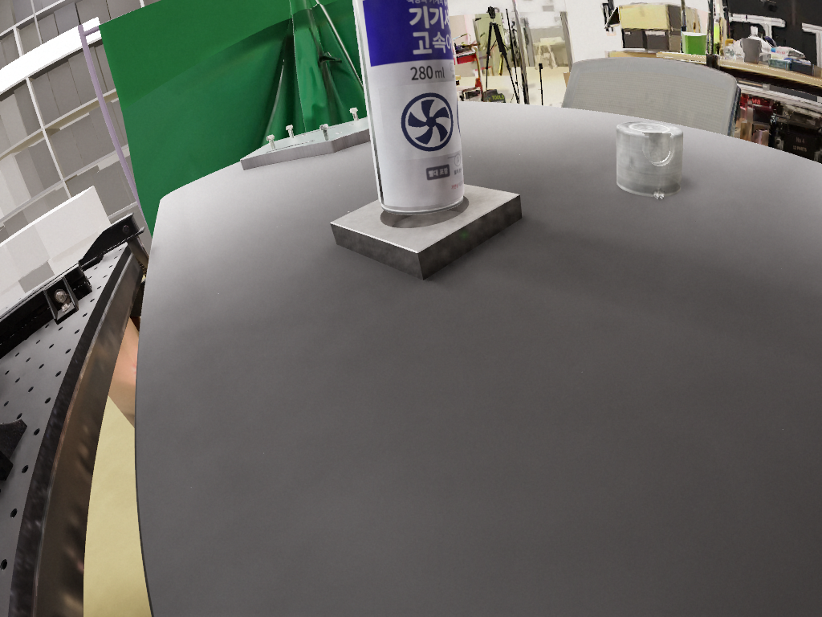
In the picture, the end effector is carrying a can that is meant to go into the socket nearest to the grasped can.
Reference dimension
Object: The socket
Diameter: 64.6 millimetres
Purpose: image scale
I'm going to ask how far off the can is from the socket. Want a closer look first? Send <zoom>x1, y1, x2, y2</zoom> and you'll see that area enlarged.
<zoom>200, 0, 600, 400</zoom>
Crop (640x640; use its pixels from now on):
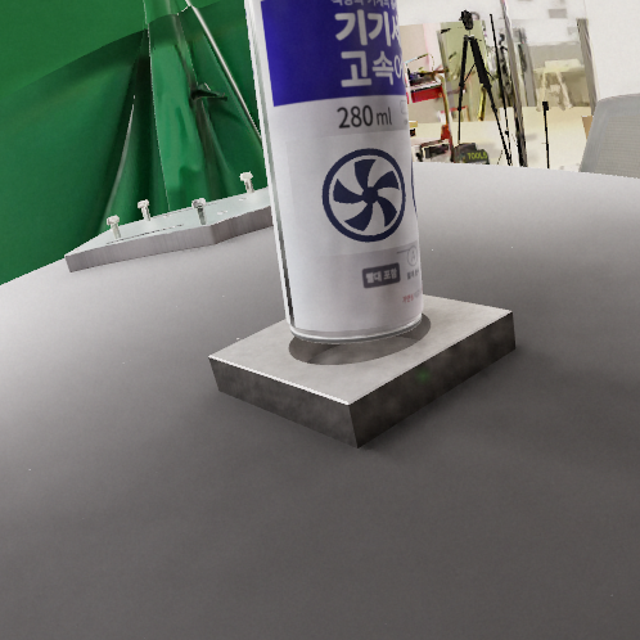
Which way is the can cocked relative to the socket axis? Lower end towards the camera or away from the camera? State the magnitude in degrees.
Towards, 4°
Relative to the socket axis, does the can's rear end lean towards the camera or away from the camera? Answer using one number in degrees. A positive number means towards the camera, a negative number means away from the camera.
-4
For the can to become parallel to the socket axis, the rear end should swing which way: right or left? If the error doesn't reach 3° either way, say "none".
Left
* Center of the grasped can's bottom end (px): (356, 323)
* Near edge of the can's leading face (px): (360, 343)
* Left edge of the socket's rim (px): (288, 347)
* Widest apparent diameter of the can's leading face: 132 px
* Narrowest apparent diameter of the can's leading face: 36 px
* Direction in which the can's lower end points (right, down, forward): [0.11, 0.85, 0.51]
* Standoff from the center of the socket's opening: 5 mm
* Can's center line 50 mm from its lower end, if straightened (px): (333, 214)
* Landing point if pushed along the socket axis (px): (358, 333)
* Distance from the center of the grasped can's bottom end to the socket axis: 0 mm
